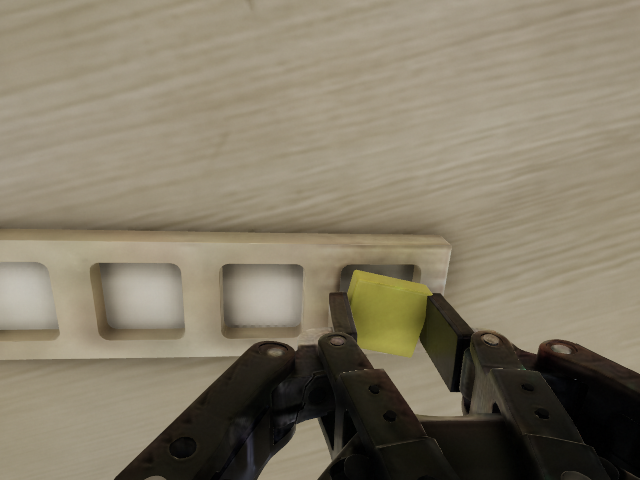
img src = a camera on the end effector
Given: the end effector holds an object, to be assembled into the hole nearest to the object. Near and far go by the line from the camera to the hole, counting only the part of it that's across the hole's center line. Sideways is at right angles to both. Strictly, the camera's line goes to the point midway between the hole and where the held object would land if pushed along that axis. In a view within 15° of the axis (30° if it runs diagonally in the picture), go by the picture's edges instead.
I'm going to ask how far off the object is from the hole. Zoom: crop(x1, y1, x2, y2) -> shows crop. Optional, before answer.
crop(290, 200, 480, 390)
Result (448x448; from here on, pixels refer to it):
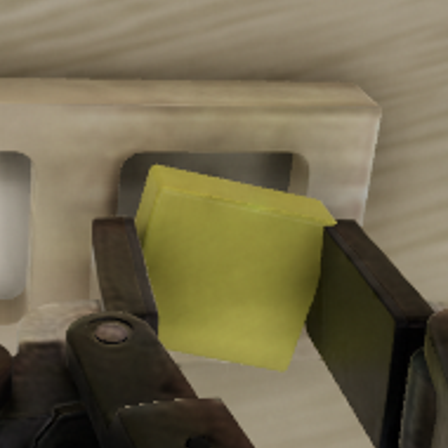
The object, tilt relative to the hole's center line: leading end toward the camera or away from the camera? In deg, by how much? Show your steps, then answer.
Leading end at (213, 254)
10 mm back along its center line: (225, 281)
If it were straight, that would be at (227, 283)
The difference has a component of 2.7 px toward the camera
At about 5.04 px/mm, that's 2.7 / 5.04 = 0.5 mm
Its back end leans asin(0.5 / 10) = 3° that way, so its leading end points away from the camera
Answer: Away, 3 deg
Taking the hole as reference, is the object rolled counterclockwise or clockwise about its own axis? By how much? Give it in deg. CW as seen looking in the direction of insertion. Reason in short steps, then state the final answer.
Across its leading end, its midline runs from (128, 237) to (296, 271)
Matched to the hole, that would run from (125, 253) to (300, 256)
So it's rolled about 11° clockwise
Answer: Clockwise, 11 deg
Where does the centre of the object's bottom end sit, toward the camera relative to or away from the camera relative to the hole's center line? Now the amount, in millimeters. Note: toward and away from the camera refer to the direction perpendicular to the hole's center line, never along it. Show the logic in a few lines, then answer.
Leading end at (213, 254), hole at (208, 240)
Gap along the axis ≈ 7.6 mm
Pushed straight in, it lands at (203, 234)
Its miss has a component of 7.4 px toward the camera
Scale that way ≈ 4.66 px/mm
Offset = 7.4 / 4.66 = 1.6 mm
Answer: Toward, 1.6 mm
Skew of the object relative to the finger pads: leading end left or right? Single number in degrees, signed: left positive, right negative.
0
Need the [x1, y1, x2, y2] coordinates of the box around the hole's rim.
[108, 150, 312, 324]
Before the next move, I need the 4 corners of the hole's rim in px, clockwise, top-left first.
(120, 150), (312, 152), (288, 322), (108, 324)
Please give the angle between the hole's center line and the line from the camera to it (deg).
31 deg
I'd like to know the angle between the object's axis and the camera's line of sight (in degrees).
29 deg
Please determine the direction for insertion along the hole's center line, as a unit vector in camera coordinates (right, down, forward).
[-0.10, -0.34, 0.94]
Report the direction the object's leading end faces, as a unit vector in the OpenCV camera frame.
[-0.06, -0.30, 0.95]
